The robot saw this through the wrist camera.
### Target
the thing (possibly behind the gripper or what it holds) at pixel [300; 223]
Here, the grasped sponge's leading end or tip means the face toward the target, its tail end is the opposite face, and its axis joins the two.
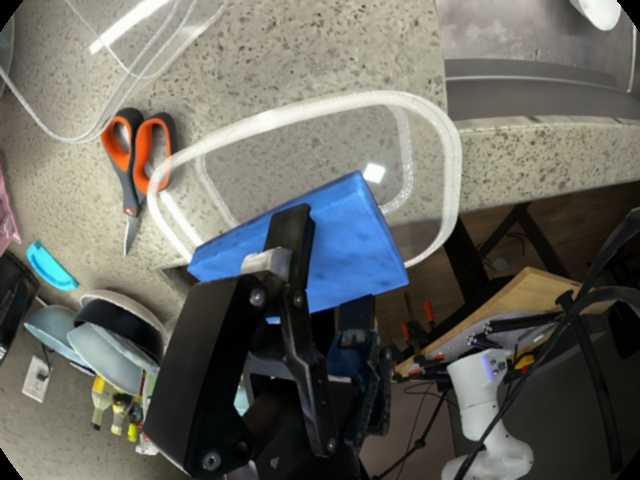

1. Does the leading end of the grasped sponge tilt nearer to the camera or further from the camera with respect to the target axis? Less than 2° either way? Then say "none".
none

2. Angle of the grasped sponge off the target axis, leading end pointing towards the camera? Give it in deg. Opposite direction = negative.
0

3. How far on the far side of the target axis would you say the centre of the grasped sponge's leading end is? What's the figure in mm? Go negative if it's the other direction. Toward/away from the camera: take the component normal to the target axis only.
13.6

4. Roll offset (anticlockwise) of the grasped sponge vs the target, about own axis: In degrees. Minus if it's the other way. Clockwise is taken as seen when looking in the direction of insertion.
14

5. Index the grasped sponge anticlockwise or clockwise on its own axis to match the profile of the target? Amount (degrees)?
Clockwise, 14°

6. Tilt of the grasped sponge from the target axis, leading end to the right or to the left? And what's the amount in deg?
0°

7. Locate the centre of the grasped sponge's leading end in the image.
[298, 253]

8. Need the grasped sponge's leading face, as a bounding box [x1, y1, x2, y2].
[195, 167, 403, 302]

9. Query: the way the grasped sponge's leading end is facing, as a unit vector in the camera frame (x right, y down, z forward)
[0.00, -0.71, 0.70]

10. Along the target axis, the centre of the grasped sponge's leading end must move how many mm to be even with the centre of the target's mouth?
11.7 mm

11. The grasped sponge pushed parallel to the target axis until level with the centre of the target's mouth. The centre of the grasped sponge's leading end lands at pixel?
[299, 239]
